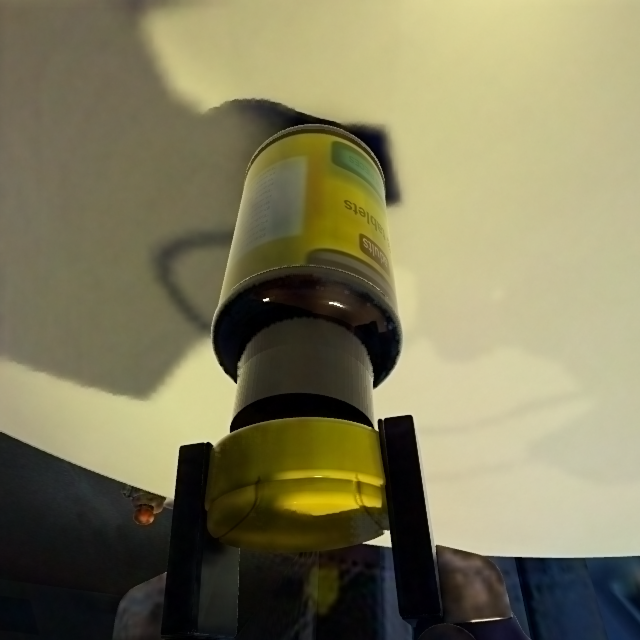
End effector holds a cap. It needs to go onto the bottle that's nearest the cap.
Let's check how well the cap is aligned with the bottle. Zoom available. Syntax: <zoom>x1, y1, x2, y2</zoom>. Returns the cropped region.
<zoom>140, 310, 400, 570</zoom>
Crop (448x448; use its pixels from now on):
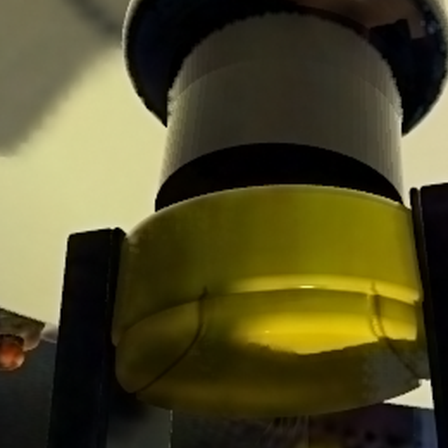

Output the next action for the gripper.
Swing the cap's rear end 5° to the left and 8° toward the viewer, pivoting on its leading end. Move the cap 2.1 mm toward the viewer. Then guide it straight on.

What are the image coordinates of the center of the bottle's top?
(280, 219)

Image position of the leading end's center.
(277, 253)

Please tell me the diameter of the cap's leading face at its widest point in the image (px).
312 px

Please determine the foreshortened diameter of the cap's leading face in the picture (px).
119 px

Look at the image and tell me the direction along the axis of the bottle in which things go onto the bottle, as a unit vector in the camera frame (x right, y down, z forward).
[0.03, -0.71, 0.70]

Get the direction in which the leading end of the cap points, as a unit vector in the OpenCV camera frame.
[-0.06, -0.81, 0.59]

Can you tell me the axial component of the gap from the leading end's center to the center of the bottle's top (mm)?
3.7 mm

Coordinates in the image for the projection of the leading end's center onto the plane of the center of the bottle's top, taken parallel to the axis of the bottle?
(279, 228)

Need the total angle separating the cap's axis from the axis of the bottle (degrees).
10°
